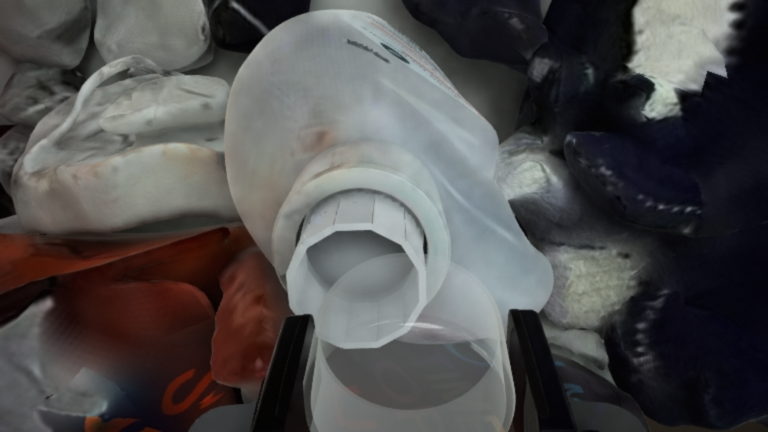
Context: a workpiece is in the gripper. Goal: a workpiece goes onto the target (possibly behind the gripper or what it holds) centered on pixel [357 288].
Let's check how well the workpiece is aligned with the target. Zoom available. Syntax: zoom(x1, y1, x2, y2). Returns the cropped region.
zoom(150, 42, 540, 432)
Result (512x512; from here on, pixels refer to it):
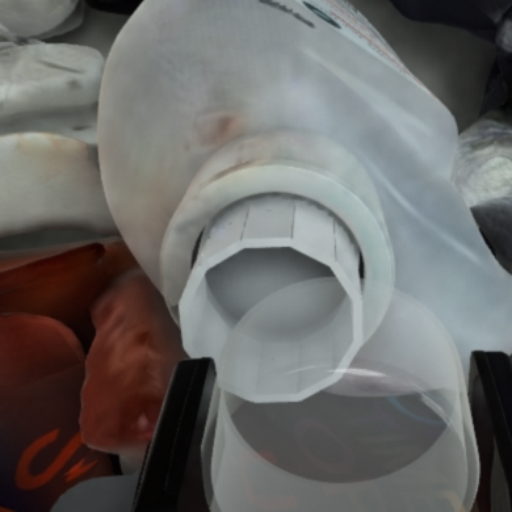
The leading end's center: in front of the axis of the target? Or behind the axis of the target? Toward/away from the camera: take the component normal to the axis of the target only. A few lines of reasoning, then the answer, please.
Leading end at [339, 387], target at [271, 324]
Gap along the axis ≈ 22.4 mm
Pushed straight on, it lands at [336, 331]
Its miss has a component of 5.0 px away from the viewer
Scale that way ≈ 4.19 px/mm
Offset = 5.0 / 4.19 = 1.2 mm
=> Behind
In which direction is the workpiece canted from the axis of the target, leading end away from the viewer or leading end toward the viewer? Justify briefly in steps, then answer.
If it were straight, the workpiece would be seen about 32° from end-on
It's seen about 34° from end-on
Its tail end leans 34 - 32 = 2° away from the viewer, so its leading end points toward the viewer
=> Toward
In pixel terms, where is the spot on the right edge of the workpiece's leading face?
[463, 393]
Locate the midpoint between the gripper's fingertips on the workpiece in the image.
[339, 386]
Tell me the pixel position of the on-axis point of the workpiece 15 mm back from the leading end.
[339, 438]
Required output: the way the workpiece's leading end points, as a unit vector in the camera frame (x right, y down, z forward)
[0.04, -0.38, 0.93]
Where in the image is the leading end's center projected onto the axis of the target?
[264, 379]
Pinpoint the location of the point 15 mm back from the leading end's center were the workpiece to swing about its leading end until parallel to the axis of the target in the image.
[342, 435]
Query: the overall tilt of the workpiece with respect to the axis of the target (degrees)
3
